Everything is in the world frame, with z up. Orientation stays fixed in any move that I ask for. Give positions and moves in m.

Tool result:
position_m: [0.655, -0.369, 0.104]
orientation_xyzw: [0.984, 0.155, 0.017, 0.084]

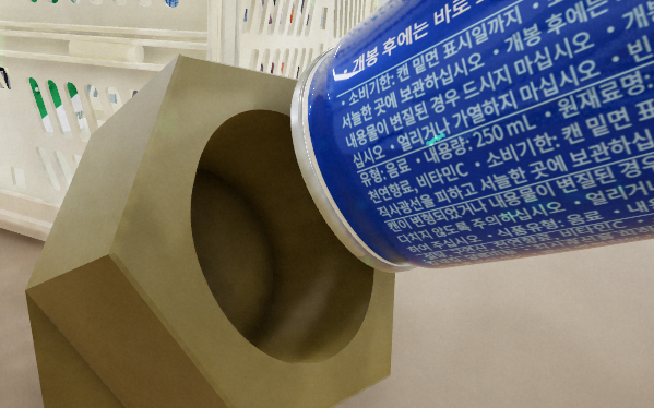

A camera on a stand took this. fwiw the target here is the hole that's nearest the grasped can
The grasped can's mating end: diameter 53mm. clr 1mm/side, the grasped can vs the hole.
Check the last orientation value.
[0.984, 0.155, 0.017, 0.084]
